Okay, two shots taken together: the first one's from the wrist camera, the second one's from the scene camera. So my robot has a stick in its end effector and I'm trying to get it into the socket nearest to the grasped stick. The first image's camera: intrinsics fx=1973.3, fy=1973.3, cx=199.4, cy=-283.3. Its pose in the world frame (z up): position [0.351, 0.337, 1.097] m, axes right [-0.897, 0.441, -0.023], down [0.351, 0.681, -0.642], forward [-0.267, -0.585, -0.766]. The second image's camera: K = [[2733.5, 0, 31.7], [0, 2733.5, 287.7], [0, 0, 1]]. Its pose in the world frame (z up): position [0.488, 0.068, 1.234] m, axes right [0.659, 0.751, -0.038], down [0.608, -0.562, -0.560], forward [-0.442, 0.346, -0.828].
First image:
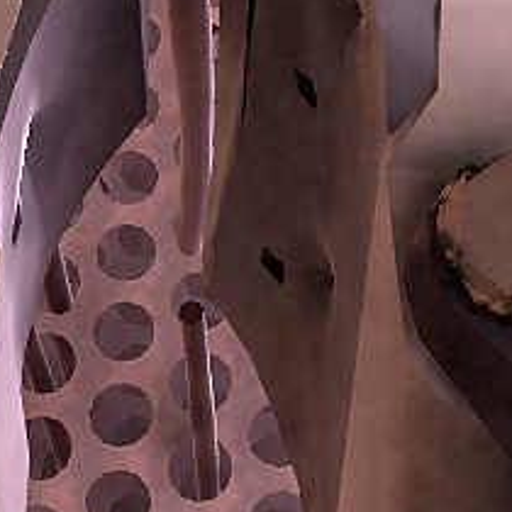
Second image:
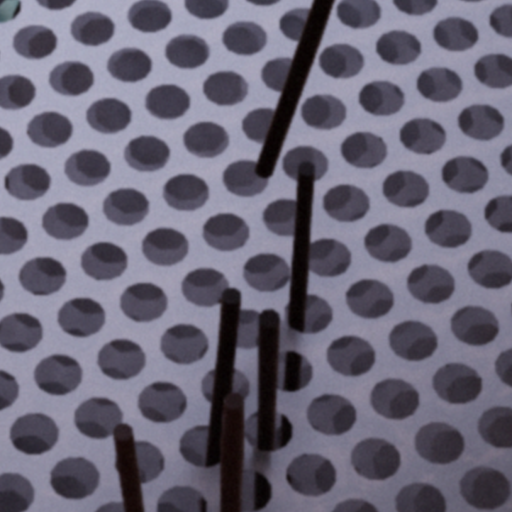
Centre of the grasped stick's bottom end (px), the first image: (191, 243)
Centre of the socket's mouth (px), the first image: (200, 382)
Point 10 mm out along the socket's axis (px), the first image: (198, 351)
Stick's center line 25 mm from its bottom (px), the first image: (186, 182)
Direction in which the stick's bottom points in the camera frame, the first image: [0.01, 0.47, 0.88]
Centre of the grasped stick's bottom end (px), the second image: (263, 171)
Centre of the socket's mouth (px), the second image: (246, 329)
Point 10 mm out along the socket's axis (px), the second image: (248, 295)
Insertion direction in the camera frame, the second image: [0.04, 0.56, 0.83]
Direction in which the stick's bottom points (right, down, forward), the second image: [-0.16, 0.60, 0.78]
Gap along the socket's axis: 43.6 mm
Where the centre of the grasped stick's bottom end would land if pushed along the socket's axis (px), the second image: (255, 326)
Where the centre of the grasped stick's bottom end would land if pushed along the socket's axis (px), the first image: (200, 394)

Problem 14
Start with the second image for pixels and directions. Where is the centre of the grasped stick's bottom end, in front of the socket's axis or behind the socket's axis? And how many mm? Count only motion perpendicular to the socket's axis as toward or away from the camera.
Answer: Behind, 0.5 mm

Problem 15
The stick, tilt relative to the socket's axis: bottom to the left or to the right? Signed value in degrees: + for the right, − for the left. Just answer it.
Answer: -11

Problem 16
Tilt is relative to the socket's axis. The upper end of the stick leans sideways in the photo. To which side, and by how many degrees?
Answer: Right, 11°

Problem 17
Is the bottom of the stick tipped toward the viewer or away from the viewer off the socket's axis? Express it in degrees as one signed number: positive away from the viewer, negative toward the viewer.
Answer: -5

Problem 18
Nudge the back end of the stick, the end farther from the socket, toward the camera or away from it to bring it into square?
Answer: Toward the camera
